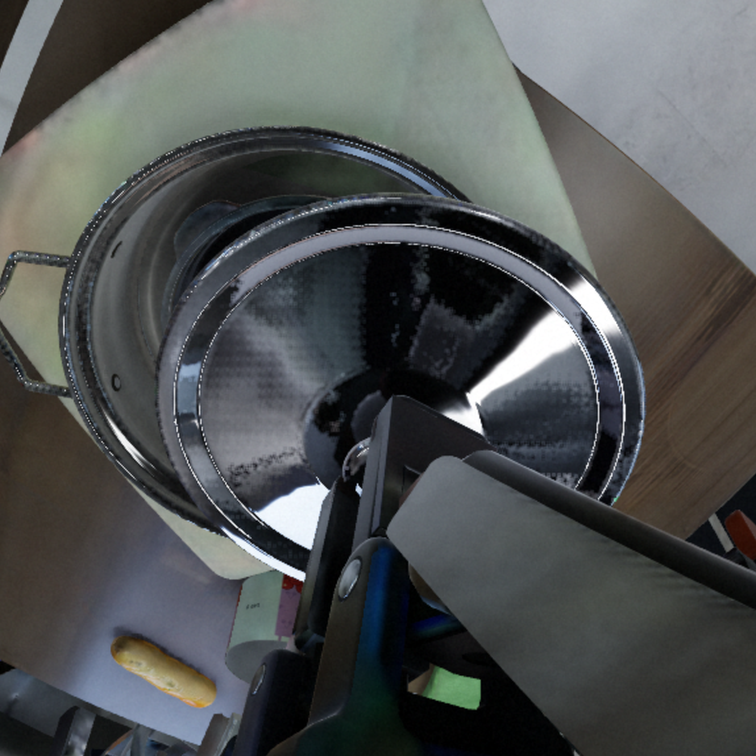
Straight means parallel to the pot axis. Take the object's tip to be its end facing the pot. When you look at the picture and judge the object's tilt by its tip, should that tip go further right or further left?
The tip should go further left.

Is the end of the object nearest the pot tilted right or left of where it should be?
right

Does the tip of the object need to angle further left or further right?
Further left

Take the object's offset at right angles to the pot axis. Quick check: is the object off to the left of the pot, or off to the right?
It's off to the right.

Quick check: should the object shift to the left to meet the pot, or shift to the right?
It should shift to the left.

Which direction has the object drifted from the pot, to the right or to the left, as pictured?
It has drifted to the right.

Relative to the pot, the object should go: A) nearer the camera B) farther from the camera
A

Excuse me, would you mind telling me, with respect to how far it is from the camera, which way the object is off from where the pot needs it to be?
Too far from the camera

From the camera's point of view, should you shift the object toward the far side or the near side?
The near side
